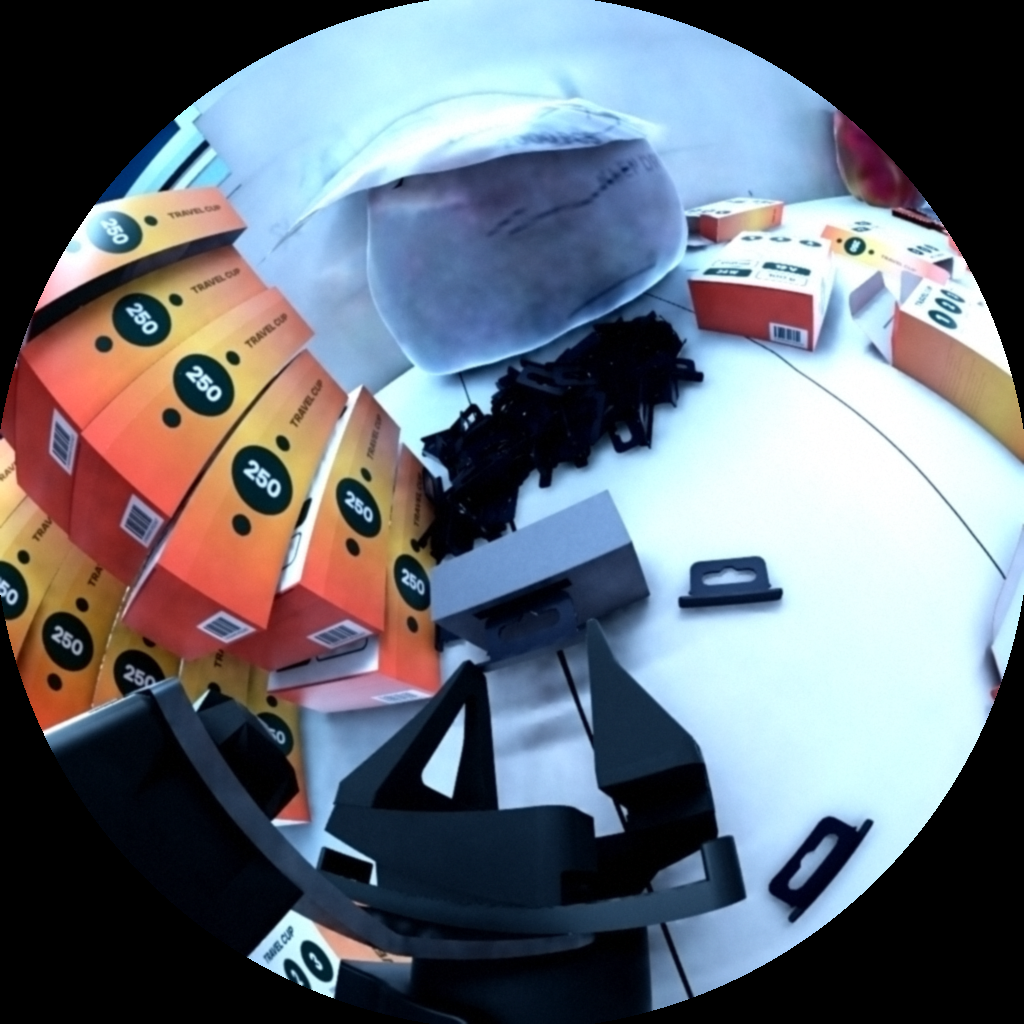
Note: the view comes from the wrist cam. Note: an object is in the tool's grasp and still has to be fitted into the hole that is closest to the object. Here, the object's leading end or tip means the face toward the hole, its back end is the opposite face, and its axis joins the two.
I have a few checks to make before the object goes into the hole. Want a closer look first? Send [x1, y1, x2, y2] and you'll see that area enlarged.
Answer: [400, 500, 620, 720]
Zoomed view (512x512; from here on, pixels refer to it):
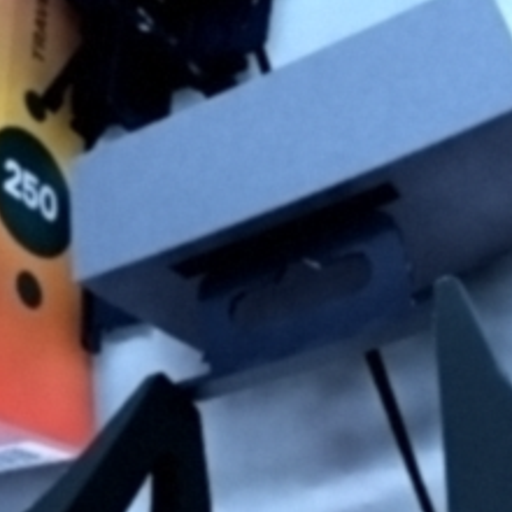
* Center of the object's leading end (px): (291, 242)
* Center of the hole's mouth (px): (281, 234)
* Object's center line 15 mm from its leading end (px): (304, 313)
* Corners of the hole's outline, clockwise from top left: (167, 266), (389, 181), (402, 197), (186, 279)
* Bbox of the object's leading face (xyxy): [202, 204, 384, 275]
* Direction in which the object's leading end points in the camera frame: [-0.14, -0.71, 0.69]
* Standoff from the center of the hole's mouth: 1.0 mm
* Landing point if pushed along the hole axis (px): (290, 237)
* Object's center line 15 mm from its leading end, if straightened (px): (305, 313)
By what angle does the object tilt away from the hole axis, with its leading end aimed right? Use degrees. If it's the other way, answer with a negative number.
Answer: 1
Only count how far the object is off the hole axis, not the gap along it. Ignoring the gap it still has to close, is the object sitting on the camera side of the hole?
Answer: No
